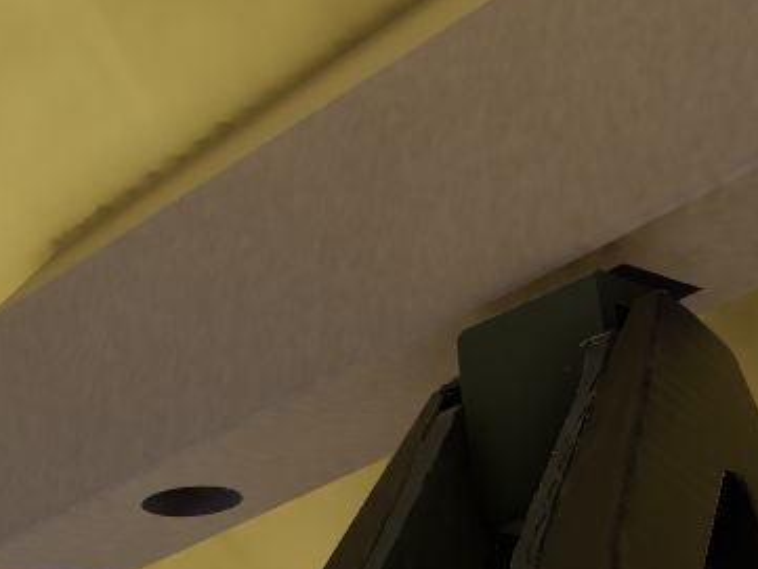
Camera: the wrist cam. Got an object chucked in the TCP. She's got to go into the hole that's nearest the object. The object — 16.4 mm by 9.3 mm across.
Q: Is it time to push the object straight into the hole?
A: Not yet. Roll the object 5° counterclockwise, as seen from its back end. Shift the object 3.5 mm right and 9.8 mm farther from the camera. Then push it straight in.

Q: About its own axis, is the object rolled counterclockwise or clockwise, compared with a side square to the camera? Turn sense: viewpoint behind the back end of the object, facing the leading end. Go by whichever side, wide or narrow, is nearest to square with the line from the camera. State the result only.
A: counterclockwise
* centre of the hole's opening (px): (591, 311)
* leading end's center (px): (553, 310)
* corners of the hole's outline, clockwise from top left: (481, 333), (623, 263), (703, 288), (562, 354)
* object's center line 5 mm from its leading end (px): (561, 365)
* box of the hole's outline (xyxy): [481, 263, 703, 354]
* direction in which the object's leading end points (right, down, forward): [-0.15, -0.81, 0.56]
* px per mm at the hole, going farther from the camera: 4.0
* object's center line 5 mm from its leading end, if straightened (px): (560, 365)
